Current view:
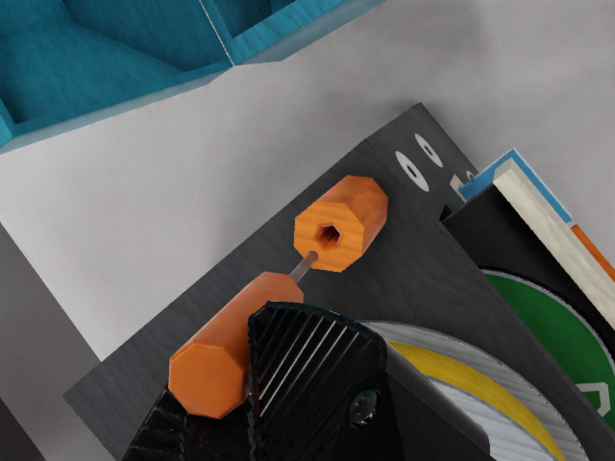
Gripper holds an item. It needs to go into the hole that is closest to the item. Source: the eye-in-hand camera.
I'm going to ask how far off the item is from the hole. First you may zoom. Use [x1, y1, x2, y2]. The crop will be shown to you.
[270, 190, 370, 290]
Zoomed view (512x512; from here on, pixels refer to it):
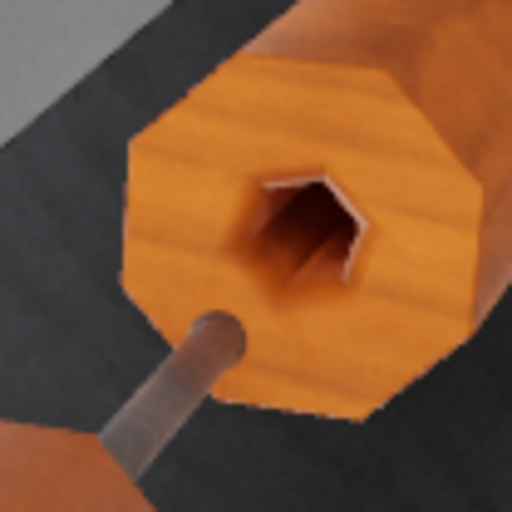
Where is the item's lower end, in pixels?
[223, 333]
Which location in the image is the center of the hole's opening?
[298, 238]
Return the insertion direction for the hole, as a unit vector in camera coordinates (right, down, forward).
[0.27, -0.25, 0.93]
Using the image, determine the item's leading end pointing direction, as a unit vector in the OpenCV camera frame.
[0.20, -0.19, 0.96]
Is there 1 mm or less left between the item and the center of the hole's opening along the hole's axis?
no
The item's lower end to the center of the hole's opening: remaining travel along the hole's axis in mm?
7 mm
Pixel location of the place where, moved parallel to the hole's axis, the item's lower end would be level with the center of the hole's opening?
[252, 302]
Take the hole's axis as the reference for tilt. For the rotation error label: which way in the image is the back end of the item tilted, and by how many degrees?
Right, 4°
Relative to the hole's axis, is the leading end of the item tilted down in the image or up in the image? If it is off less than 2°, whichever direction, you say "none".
down
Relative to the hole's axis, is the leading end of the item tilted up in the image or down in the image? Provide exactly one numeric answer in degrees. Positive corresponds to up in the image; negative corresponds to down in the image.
-3
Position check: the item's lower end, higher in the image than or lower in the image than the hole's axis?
lower
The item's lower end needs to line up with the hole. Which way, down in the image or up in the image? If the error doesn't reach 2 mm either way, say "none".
up
